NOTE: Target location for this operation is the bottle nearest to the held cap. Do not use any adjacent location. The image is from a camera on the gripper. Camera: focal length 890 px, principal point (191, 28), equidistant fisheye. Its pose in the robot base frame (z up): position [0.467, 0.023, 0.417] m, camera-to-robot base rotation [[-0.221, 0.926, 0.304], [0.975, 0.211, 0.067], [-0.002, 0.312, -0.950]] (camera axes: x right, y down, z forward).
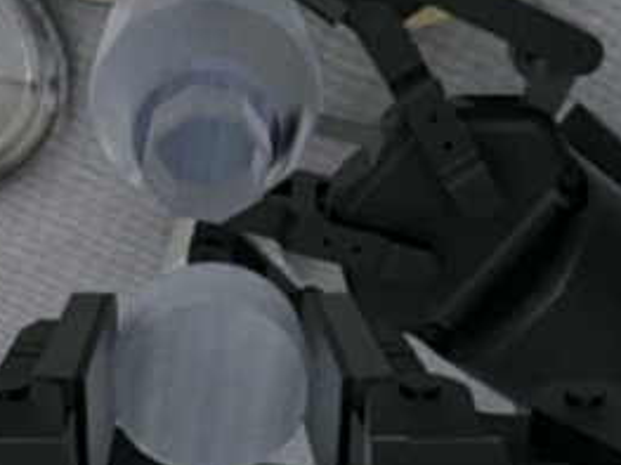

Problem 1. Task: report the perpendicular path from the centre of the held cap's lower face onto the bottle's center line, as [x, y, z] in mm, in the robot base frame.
[-14.9, -3.5, 0.0]

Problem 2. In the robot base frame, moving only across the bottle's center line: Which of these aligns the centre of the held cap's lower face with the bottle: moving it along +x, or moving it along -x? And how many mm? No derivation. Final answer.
-x, 14.9 mm

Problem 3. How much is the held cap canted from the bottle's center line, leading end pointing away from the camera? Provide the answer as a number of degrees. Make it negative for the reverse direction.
17

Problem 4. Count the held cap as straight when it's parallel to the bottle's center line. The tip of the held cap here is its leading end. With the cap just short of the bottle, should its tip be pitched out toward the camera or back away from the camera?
Out toward the camera

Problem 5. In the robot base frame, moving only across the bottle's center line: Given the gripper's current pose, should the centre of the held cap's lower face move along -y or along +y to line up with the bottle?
-y

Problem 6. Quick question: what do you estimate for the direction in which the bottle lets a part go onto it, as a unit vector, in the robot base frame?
[0.00, 0.00, -1.00]

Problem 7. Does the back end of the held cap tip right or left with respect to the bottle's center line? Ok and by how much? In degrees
0°

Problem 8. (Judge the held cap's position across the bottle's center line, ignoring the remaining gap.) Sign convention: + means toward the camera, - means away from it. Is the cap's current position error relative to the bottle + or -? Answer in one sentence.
The error is -.

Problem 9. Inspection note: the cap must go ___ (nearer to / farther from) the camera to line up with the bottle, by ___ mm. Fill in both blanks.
Nearer to, 15.3 mm

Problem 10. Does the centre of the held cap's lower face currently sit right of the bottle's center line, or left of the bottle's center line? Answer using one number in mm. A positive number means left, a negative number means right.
0.4

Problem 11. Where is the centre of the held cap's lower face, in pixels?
(210, 350)

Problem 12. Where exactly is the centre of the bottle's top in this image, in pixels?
(207, 168)

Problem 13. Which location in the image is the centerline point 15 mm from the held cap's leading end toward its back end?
(210, 386)

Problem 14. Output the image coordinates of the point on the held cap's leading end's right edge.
(303, 346)

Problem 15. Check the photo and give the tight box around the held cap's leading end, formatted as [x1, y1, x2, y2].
[117, 262, 303, 431]

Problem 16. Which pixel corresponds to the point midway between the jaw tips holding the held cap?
(210, 365)

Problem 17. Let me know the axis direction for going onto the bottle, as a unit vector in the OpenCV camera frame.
[0.00, -0.31, 0.95]

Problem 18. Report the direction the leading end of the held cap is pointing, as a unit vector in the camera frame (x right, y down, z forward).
[0.02, -0.02, 1.00]

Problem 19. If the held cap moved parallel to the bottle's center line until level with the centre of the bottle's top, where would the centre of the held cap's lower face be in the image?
(207, 234)
